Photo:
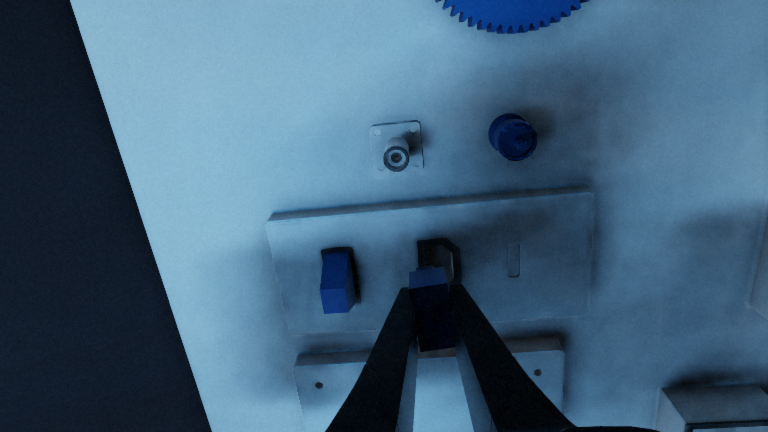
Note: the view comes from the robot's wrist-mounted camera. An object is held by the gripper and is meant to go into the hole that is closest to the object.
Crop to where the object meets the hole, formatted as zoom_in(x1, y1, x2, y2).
zoom_in(360, 220, 530, 390)
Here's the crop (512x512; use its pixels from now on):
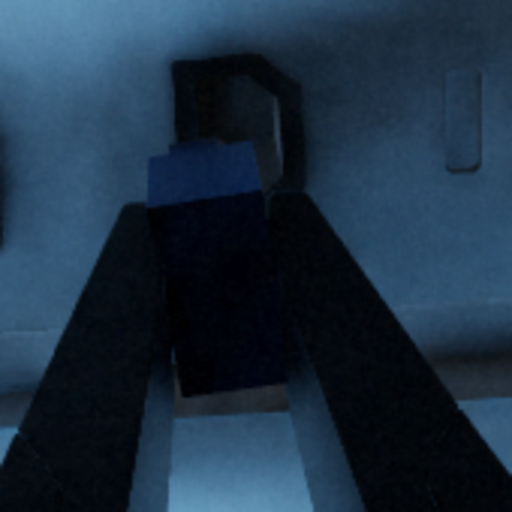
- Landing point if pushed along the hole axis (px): [209, 181]
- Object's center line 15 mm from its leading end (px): [216, 251]
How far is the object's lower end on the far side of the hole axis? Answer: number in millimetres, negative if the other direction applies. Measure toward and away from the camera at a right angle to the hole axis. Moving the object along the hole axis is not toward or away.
4.8
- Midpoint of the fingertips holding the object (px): [204, 228]
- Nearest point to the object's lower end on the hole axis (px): [243, 165]
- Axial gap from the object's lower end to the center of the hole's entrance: 5.6 mm
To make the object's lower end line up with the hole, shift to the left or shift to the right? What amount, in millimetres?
4.4 mm right
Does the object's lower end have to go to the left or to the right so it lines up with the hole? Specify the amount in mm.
4.4 mm right
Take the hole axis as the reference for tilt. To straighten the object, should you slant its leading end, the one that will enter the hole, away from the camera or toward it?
toward
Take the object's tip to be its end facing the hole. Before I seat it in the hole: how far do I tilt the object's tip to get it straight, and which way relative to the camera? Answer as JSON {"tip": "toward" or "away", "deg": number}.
{"tip": "toward", "deg": 11}
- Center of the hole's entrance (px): [240, 143]
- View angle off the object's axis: 20°
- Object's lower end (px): [211, 204]
